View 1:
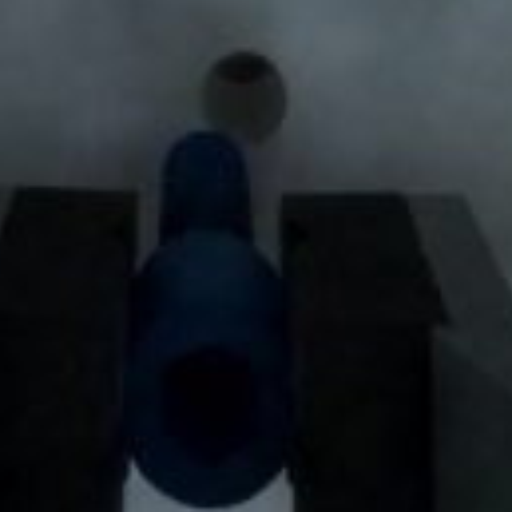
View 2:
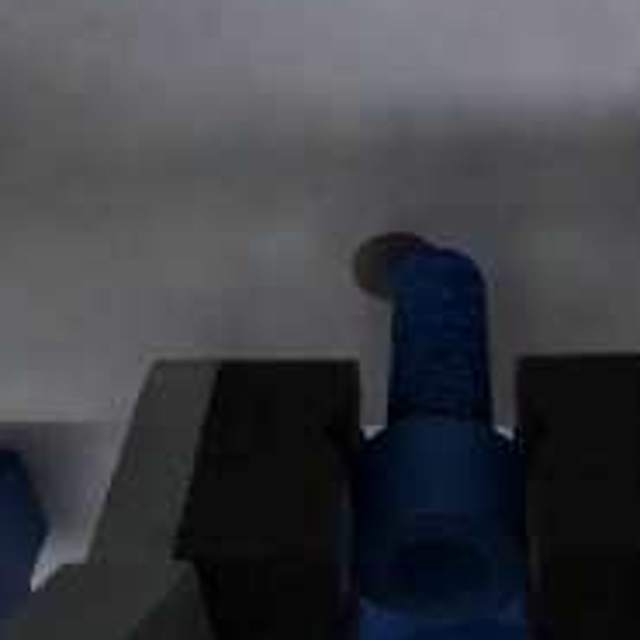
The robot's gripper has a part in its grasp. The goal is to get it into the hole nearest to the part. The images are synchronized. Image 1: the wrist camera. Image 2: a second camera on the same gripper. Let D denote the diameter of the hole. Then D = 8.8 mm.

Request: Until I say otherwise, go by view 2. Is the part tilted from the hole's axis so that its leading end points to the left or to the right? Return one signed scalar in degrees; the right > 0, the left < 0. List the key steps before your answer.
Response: Leading end at (439, 282)
20 mm back along its center line: (439, 472)
If it were straight, that would be at (444, 470)
The difference has a component of 4.3 px to the left
At about 13.73 px/mm, that's 4.3 / 13.73 = 0.3 mm
Its back end leans asin(0.3 / 20) = 1° that way, so its leading end points to the right
So: 1

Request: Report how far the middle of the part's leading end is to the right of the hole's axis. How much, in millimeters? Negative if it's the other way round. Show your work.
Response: Leading end at (439, 282), hole at (397, 269)
Gap along the axis ≈ 6.2 mm
Pushed straight in, it lands at (438, 238)
Its miss has a component of 40.8 px to the right
Scale that way ≈ 10.34 px/mm
Offset = 40.8 / 10.34 = 3.9 mm
So: 3.9

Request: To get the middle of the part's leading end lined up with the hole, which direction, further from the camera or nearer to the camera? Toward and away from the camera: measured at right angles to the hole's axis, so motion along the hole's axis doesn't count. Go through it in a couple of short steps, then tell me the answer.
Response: View 2: leading end at (439, 282), hole at (397, 269)
View 1: leading end at (204, 172), hole at (244, 99)
Let g be the gap along the axis, d the offset away from view 2's camera, and s the offset to the right in view 2
s ≈ 3.9 mm
In view 2 it looks 1.1 mm out along the axis: 0.66 g + 0.75 d - 0.02 s = 1.1
In view 1 it looks 5.8 mm out along the axis: 0.42 g - 0.9 d - 0.11 s = 5.8
Solving: g = 6.3 mm, d = -4.0 mm
So: Further
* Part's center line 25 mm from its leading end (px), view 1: (208, 373)
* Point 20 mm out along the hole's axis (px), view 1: (253, 218)
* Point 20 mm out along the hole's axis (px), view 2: (392, 436)
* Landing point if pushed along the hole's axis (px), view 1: (205, 138)

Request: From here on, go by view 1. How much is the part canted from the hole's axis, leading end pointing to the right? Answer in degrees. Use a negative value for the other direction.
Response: -1
